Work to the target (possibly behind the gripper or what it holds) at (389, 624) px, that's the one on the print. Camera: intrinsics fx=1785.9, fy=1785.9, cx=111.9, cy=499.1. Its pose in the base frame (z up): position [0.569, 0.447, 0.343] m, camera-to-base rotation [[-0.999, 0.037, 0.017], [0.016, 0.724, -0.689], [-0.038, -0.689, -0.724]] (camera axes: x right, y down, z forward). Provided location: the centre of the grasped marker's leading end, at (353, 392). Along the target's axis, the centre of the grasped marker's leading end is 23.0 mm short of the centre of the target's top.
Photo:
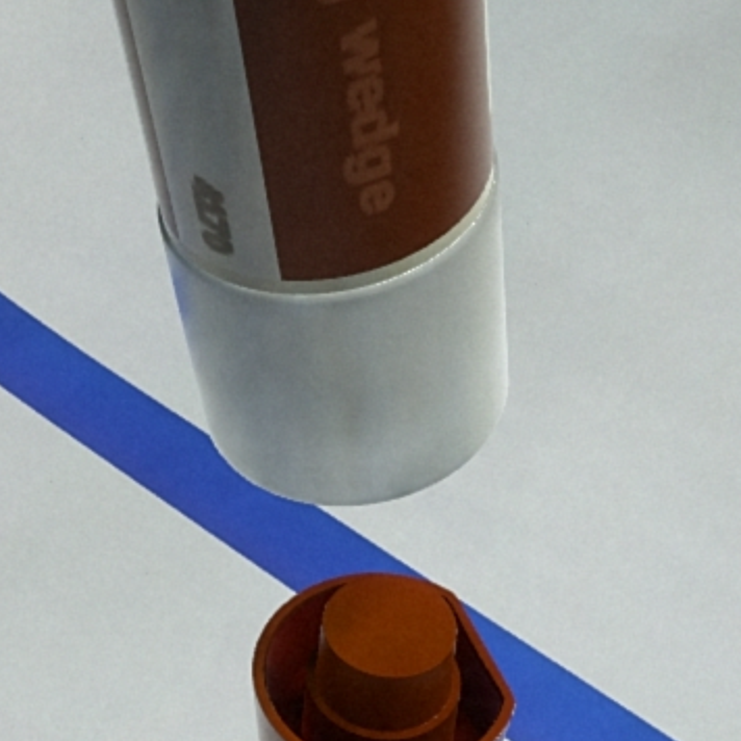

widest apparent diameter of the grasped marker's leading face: 305 px
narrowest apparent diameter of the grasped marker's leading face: 220 px
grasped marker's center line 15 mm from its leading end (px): (327, 199)
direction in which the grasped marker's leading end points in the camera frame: [0.20, 0.63, 0.75]
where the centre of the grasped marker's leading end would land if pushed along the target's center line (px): (333, 638)
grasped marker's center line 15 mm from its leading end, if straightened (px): (370, 184)
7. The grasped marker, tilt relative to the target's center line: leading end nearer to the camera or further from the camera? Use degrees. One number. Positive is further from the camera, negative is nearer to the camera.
4.9
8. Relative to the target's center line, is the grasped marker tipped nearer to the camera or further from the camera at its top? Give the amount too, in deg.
4.9° nearer
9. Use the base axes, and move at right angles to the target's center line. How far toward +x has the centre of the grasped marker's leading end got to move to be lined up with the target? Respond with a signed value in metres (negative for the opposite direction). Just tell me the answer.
-0.0039
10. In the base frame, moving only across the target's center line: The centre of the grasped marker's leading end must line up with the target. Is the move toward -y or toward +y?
-y
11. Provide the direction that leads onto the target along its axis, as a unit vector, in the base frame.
[0.00, 0.00, -1.00]
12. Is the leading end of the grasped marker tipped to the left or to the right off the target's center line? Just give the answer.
right
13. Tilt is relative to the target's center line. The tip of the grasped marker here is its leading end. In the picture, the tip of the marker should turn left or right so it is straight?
left
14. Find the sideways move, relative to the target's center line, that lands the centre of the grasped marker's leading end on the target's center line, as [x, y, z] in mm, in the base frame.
[-3.9, -1.0, 0.0]
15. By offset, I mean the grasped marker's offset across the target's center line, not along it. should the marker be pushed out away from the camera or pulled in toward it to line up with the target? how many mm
pushed out away from the camera, 1.7 mm
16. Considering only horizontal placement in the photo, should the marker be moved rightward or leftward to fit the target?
It should be moved rightward.
